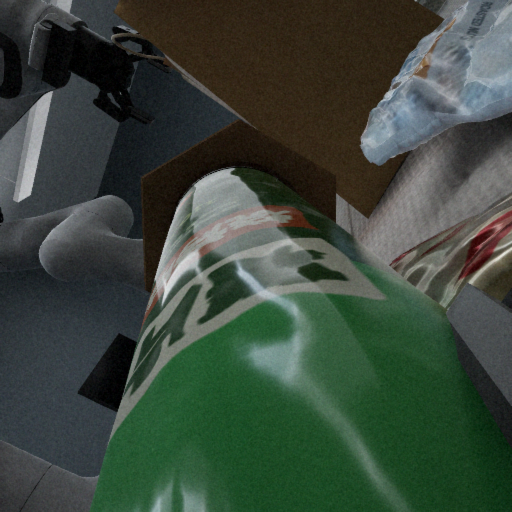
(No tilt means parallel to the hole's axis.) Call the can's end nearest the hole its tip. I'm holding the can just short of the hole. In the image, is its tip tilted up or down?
Up

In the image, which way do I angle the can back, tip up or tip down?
Tip down

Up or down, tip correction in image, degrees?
Down 12°

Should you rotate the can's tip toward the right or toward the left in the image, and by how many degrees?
Toward the right, 4°

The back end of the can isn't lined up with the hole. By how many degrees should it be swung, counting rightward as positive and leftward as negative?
-4°
